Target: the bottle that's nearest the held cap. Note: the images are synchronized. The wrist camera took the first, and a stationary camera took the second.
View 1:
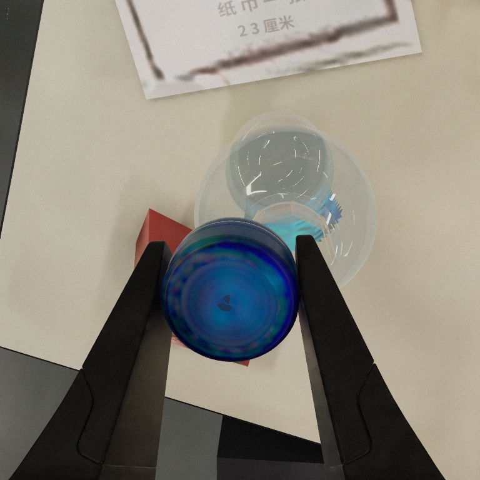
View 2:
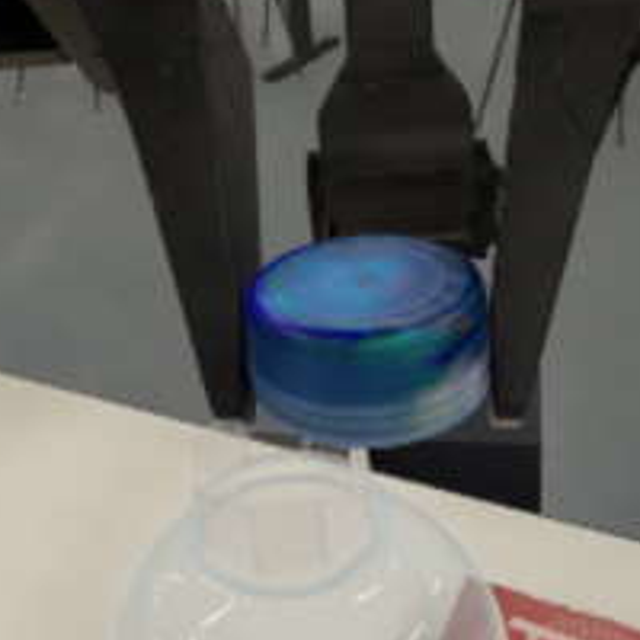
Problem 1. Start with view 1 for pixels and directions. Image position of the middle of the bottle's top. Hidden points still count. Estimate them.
(288, 258)

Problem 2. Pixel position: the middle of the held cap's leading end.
(233, 276)

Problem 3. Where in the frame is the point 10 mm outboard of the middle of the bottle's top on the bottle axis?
(290, 271)

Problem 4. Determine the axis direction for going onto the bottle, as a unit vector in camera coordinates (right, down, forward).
[0.07, -0.32, 0.95]

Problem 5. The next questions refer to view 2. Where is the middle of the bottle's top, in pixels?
(275, 449)

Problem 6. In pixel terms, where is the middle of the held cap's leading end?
(369, 379)

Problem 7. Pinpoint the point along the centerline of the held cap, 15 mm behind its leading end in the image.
(362, 283)

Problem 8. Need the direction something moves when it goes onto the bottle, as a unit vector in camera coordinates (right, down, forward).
[0.11, 0.88, 0.46]

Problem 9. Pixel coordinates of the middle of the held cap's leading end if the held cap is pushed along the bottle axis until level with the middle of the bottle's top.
(374, 451)

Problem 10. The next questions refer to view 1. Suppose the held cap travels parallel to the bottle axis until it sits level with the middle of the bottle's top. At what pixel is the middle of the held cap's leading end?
(237, 259)

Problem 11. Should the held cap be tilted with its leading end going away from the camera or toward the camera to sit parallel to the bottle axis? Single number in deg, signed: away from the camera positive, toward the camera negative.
0

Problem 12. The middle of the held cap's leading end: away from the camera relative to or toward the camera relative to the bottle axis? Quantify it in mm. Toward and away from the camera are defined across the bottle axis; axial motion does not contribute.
away, 1.2 mm
